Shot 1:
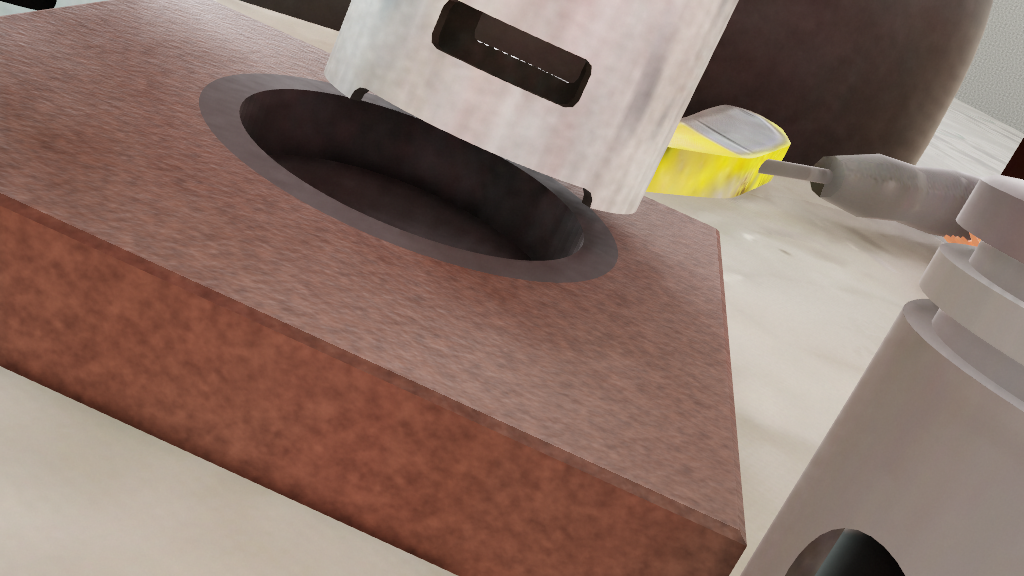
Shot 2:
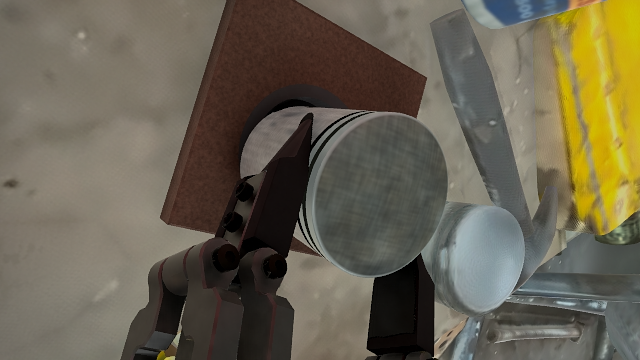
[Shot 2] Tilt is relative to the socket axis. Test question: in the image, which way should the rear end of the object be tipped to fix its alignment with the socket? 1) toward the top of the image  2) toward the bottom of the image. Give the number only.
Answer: 1
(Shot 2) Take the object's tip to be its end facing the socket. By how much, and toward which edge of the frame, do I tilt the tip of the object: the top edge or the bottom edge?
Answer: 6.1° toward the bottom edge
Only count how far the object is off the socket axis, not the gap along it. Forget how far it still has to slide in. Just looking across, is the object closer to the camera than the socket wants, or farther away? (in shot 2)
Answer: closer
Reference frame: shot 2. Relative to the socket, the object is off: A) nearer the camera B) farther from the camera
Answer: A
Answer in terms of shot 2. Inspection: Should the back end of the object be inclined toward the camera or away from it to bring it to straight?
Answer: The back end should be inclined 1.9° away from the camera.
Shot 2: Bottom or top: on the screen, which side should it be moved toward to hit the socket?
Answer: top
